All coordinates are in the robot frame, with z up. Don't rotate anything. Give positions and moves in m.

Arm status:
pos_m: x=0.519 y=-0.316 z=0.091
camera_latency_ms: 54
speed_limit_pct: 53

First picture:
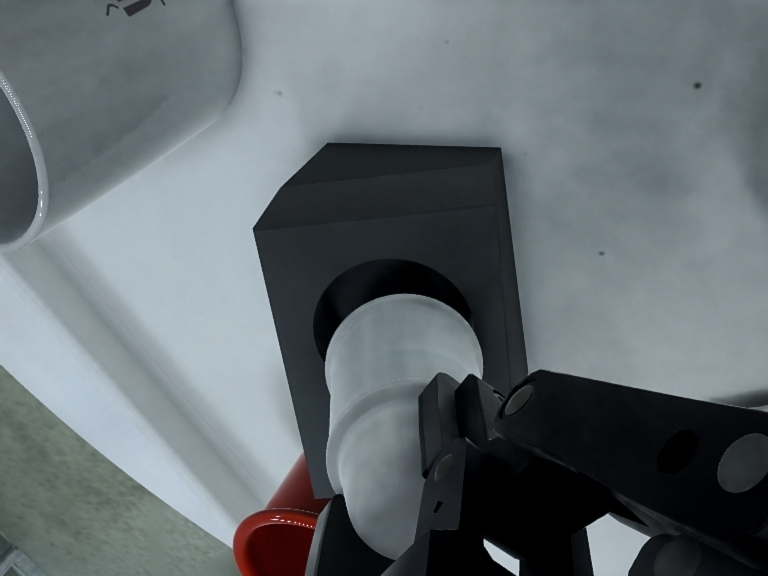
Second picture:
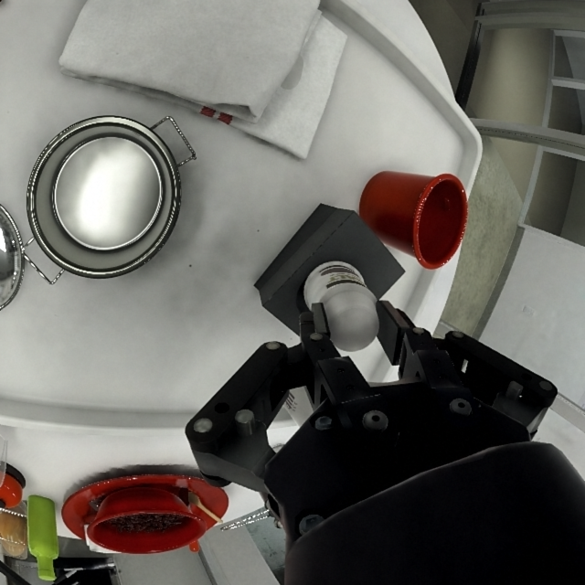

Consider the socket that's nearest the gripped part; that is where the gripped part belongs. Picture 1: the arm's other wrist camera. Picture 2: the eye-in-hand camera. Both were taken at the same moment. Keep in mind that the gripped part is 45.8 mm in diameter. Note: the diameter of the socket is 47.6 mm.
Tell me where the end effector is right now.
x=0.519 y=-0.316 z=0.091
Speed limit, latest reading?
53%
